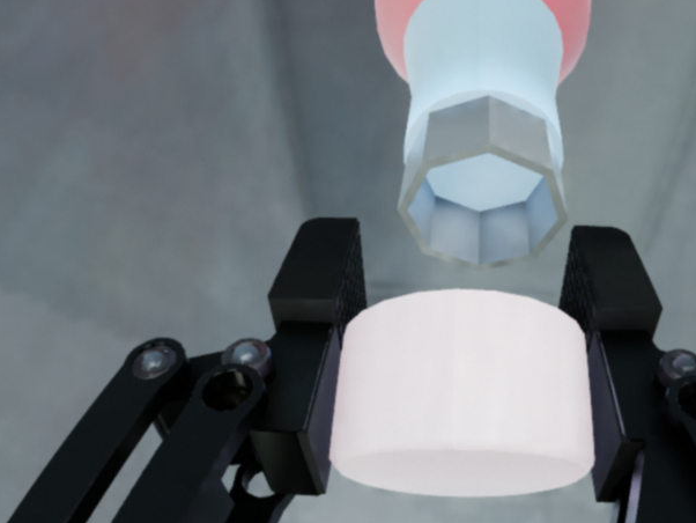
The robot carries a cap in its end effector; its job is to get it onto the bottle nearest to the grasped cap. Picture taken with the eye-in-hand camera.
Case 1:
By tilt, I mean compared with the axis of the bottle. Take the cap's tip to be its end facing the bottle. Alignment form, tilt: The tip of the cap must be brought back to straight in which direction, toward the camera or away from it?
The tip must be brought back 9° away from the camera.
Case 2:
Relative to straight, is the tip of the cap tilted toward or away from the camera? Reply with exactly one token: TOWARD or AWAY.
TOWARD
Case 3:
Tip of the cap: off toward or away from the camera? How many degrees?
Toward, 9°
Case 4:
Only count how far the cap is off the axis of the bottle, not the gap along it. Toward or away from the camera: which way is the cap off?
Away from the camera
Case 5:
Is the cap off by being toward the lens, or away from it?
Away from the lens, 3.9 mm.
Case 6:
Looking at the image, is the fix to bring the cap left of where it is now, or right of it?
The fix is to bring it right.
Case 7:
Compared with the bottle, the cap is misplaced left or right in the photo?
Left
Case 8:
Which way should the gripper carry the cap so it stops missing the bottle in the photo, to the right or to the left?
It should carry it to the right.
